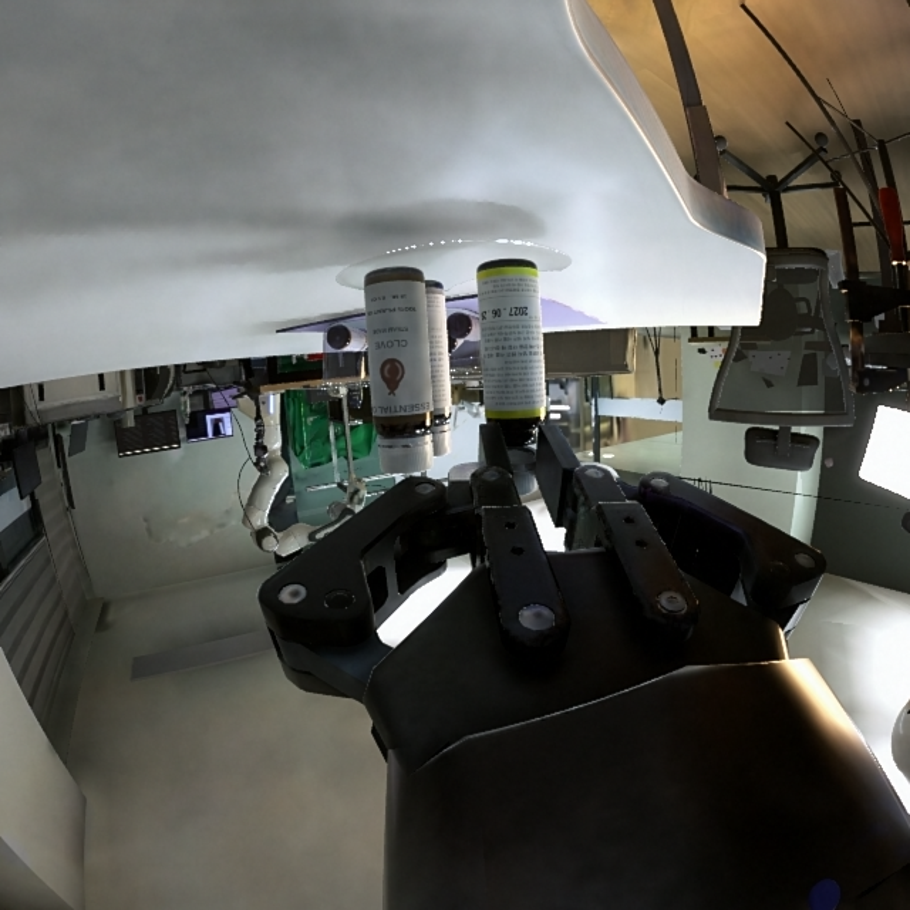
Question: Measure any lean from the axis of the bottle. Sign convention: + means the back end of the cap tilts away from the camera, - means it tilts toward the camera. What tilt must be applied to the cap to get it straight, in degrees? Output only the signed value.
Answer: -11
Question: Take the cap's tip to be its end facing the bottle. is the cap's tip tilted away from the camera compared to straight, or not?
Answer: no
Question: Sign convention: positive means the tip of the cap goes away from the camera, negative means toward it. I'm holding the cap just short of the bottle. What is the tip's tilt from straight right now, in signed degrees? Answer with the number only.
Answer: -11
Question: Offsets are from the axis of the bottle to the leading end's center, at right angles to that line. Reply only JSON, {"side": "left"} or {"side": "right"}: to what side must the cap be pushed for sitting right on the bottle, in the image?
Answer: {"side": "right"}
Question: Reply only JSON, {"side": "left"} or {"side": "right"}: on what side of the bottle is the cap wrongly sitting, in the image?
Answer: {"side": "left"}
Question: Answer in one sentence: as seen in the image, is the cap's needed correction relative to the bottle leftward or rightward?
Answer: Its needed correction is rightward.
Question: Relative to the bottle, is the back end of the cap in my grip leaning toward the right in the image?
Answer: No
